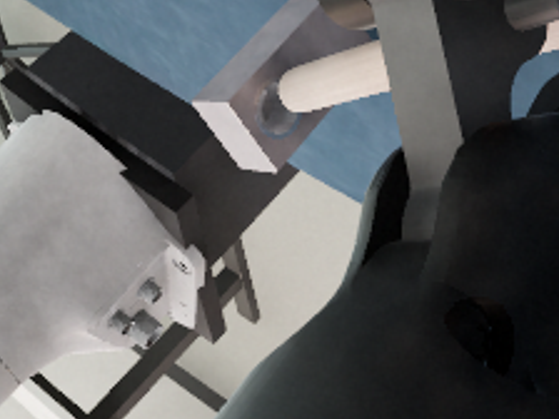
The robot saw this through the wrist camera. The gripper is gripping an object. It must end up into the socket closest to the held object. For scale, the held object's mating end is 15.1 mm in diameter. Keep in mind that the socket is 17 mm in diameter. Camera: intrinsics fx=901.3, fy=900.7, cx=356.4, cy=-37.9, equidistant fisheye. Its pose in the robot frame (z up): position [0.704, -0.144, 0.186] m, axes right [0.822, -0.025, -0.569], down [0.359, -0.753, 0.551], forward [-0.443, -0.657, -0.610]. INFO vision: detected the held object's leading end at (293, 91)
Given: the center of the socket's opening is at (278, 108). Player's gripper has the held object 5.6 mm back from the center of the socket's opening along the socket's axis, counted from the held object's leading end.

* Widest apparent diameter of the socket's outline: 51 px
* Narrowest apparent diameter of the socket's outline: 40 px
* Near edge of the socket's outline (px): (257, 108)
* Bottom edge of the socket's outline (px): (277, 134)
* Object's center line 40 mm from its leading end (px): (374, 71)
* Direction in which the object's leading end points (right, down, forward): [-0.64, 0.25, 0.73]
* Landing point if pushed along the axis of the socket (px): (283, 91)
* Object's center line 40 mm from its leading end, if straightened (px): (379, 91)
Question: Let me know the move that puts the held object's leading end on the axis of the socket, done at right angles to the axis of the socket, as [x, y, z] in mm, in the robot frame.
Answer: [1.6, -2.5, 5.1]
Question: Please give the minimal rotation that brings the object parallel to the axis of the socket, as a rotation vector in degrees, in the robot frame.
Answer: [2, -3, -8]
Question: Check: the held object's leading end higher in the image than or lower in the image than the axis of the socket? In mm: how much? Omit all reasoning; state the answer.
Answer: Higher, 6 mm
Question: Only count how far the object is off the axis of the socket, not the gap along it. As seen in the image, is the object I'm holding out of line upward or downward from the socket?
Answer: upward
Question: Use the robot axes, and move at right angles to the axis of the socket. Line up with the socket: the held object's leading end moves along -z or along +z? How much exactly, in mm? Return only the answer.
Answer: +z, 5 mm
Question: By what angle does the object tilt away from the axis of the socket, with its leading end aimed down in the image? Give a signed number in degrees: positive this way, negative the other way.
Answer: +8.4
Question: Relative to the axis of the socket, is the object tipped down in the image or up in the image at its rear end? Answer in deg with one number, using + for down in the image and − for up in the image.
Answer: -8.4
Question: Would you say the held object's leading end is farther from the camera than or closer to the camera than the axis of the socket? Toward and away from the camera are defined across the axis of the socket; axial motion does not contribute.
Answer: Farther
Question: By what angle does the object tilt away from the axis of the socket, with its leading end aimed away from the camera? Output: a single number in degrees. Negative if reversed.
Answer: +2.8
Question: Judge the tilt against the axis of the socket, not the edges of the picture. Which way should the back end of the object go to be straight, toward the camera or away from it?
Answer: Away from the camera, by 2.8°.
